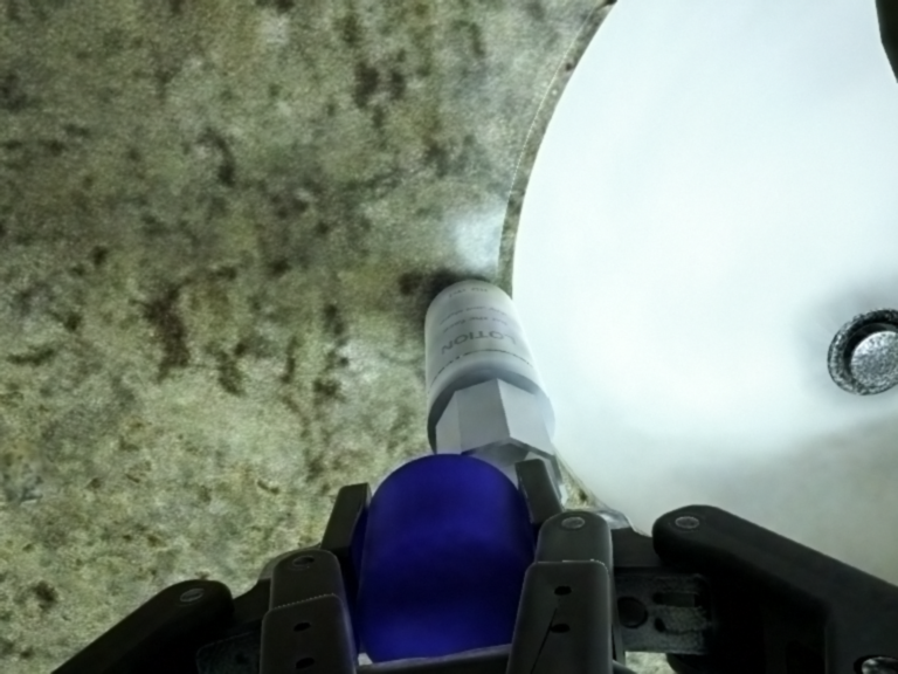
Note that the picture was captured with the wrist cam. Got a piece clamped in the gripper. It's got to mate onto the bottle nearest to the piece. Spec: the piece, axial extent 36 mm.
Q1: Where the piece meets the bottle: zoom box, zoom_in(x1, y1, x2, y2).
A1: zoom_in(260, 304, 630, 674)
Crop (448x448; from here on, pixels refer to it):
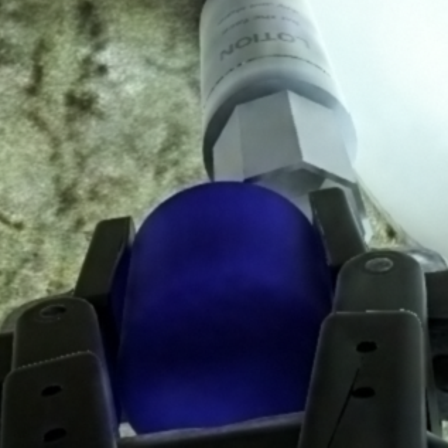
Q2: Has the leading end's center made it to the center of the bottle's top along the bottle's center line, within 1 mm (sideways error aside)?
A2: no
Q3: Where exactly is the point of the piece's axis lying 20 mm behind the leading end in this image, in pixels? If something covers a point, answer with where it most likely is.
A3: (228, 336)
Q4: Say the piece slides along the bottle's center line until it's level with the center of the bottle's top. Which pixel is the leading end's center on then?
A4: (224, 243)
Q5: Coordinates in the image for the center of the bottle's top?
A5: (295, 231)
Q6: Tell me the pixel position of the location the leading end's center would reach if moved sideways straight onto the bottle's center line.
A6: (300, 254)
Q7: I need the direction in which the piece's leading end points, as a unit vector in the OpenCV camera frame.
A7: [-0.02, -0.34, 0.94]
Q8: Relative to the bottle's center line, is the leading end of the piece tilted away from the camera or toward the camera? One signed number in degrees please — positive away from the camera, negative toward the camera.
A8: +1
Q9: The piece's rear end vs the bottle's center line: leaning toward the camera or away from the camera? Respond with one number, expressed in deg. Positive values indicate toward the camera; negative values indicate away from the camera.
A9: +1
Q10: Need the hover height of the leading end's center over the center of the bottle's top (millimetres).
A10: 8 mm
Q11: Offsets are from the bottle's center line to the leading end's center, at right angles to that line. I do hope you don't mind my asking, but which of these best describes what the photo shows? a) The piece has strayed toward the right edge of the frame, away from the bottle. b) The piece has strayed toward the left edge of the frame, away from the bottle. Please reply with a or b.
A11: b
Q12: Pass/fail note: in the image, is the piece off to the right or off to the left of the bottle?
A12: Off to the left
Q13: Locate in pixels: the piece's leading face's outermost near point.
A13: (213, 181)
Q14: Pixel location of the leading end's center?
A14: (226, 267)
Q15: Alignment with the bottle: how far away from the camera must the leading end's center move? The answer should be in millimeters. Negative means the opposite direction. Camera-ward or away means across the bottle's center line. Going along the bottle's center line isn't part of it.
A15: -1
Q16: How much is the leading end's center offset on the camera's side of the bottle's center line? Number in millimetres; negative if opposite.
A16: -1
